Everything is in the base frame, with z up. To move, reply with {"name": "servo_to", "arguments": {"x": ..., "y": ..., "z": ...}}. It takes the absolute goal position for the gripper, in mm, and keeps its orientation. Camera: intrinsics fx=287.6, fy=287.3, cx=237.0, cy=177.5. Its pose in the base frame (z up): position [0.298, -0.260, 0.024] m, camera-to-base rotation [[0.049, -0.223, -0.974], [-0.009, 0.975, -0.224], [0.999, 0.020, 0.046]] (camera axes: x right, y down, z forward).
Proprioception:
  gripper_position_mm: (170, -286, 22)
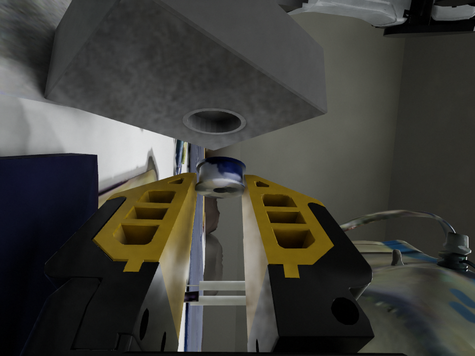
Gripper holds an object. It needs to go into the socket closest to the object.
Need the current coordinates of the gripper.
(170, -286, 22)

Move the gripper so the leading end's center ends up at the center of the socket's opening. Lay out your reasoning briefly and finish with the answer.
Now at (170, -286, 22)
Move by (5, -19, -3)
x: 170 + 5 = 175
y: -286 - 19 = -305
z: 22 - 3 = 19
Answer: {"name": "servo_to", "arguments": {"x": 175, "y": -305, "z": 19}}
